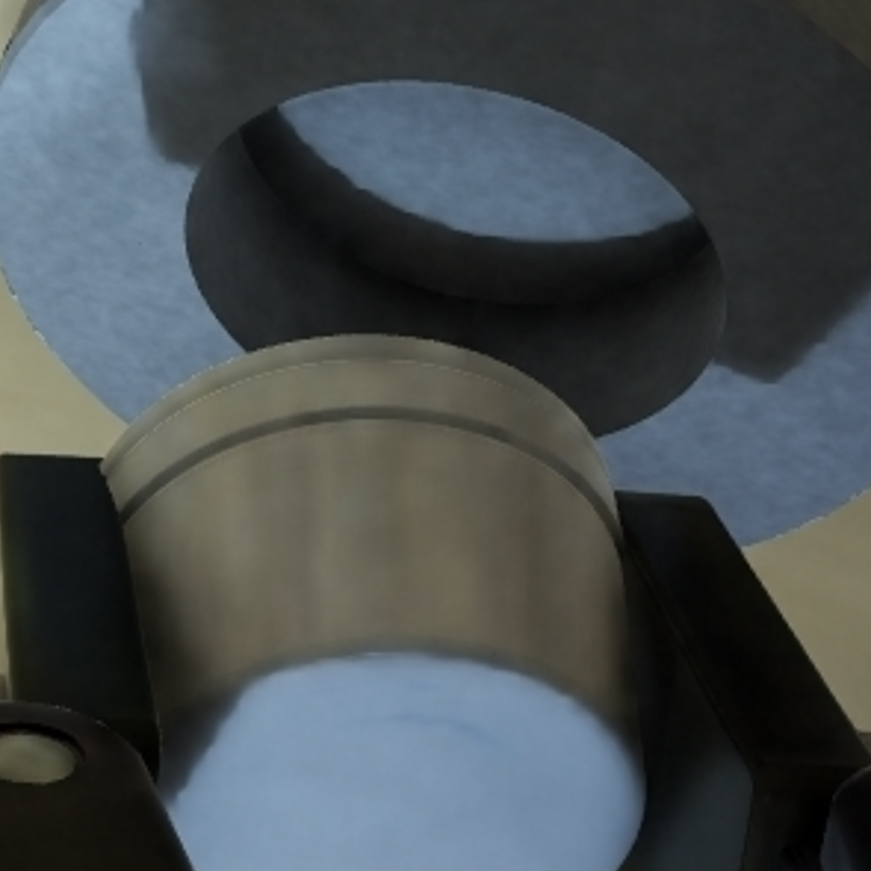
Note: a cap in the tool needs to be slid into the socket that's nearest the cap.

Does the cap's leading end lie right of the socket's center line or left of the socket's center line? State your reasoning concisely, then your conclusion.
Leading end at [344, 528], socket at [447, 277]
Gap along the axis ≈ 21.4 mm
Pushed straight in, it lands at [411, 275]
Its miss has a component of 34.3 px left
Scale that way ≈ 15.18 px/mm
Offset = 34.3 / 15.18 = 2.3 mm
Answer: left
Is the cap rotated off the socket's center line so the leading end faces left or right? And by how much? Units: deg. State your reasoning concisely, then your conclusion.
Leading end at [344, 528]
20 mm back along its center line: [375, 781]
If it were straight, that would be at [271, 801]
The difference has a component of 95.5 px right
At about 17.78 px/mm, that's 95.5 / 17.78 = 5.4 mm
Its back end leans asin(5.4 / 20) = 16° that way, so its leading end points left
Answer: 16 deg left
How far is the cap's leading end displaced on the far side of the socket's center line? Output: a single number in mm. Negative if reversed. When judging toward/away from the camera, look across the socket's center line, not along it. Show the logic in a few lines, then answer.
Leading end at [344, 528], socket at [447, 277]
Gap along the axis ≈ 21.4 mm
Pushed straight in, it lands at [411, 275]
Its miss has a component of 6.8 px away from the camera
Scale that way ≈ 9.78 px/mm
Offset = 6.8 / 9.78 = 0.7 mm
Answer: 0.7
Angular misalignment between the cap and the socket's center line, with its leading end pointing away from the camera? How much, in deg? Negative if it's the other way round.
11
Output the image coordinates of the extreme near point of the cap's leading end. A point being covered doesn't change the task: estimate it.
[380, 330]
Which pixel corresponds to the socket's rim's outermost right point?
[717, 345]
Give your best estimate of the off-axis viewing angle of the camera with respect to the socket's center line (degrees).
49
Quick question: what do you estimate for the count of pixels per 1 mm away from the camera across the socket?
9.8
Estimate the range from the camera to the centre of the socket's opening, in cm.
18.1 cm
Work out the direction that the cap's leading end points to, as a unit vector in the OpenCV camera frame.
[0.03, -0.66, 0.75]
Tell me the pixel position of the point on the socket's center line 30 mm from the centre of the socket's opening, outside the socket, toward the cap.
[352, 644]
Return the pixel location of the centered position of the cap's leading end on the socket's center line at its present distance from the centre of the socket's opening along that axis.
[381, 531]
